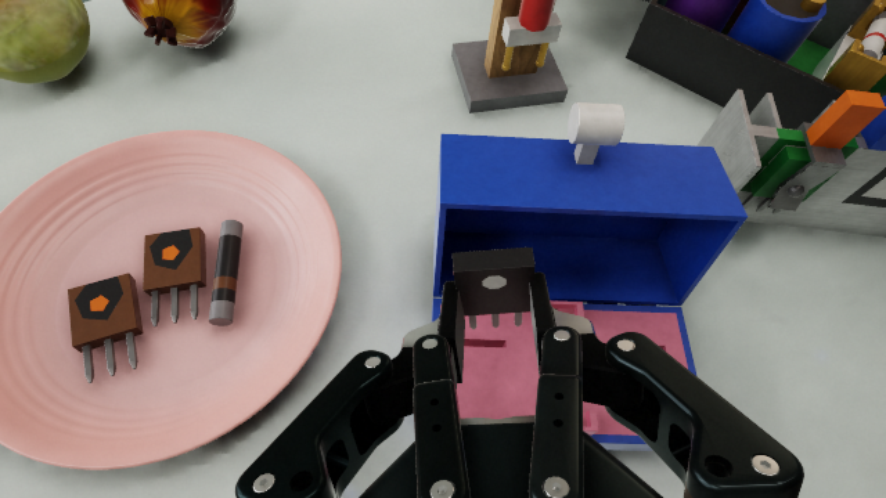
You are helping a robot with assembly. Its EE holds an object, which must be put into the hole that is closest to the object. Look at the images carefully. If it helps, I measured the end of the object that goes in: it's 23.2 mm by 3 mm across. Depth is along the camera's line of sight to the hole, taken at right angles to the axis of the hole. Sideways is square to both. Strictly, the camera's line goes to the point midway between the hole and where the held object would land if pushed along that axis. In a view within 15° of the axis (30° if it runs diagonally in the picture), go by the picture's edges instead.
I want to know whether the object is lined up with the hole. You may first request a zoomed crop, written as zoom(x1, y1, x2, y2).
zoom(410, 200, 590, 380)
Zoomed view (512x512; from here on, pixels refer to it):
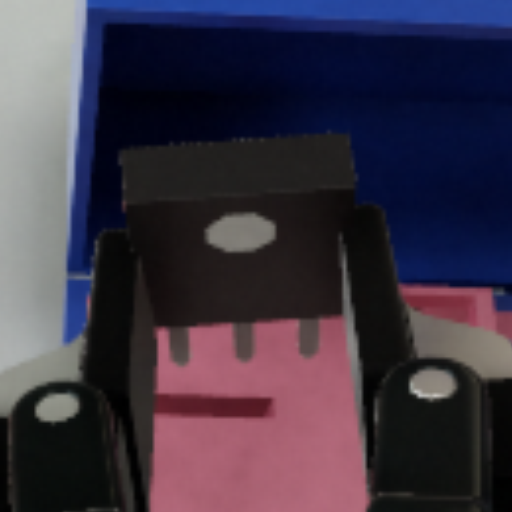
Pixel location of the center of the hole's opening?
(205, 406)
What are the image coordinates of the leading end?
(244, 360)
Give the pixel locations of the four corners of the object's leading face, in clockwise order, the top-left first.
(176, 359), (312, 350), (313, 361), (177, 369)
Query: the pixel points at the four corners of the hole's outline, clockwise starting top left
(137, 392), (273, 397), (274, 419), (137, 414)
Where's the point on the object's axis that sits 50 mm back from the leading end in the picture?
(237, 184)
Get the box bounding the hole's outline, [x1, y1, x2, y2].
[137, 392, 274, 419]
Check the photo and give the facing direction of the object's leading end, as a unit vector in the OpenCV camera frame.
[0.10, 0.59, 0.80]
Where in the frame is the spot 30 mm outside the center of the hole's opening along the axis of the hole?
(228, 345)
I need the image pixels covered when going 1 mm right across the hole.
5.6
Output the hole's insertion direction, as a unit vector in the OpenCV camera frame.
[-0.06, 0.49, 0.87]
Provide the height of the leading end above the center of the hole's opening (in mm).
34.5 mm
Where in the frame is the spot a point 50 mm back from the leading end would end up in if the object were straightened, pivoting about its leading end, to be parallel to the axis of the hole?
(299, 222)
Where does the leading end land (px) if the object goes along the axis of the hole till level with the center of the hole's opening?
(217, 429)
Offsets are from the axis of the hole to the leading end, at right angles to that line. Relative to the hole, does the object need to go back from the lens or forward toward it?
Back from the lens, 3.2 mm.
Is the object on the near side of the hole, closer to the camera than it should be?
Yes
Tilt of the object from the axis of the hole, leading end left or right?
Right
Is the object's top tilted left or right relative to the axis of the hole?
Left
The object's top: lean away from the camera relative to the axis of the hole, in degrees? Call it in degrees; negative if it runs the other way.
3
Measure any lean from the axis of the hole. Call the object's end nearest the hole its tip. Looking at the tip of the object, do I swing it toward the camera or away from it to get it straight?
Away
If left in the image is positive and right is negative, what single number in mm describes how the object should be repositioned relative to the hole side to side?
+3.3 mm
